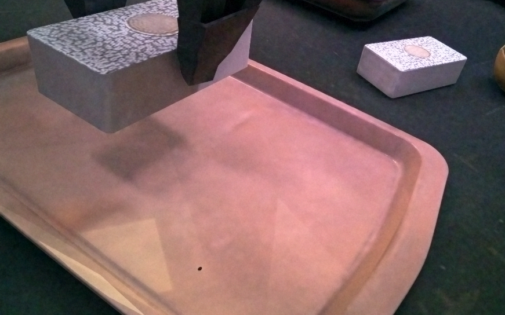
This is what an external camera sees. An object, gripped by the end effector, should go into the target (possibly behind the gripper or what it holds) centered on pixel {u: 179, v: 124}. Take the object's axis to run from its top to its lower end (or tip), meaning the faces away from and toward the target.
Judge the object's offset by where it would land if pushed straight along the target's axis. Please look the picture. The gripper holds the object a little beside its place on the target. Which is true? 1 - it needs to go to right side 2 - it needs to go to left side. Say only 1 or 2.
1

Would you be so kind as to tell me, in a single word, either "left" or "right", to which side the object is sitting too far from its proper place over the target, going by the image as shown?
left

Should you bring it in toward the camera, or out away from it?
Out away from it

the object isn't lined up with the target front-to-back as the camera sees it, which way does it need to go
back, away from the camera
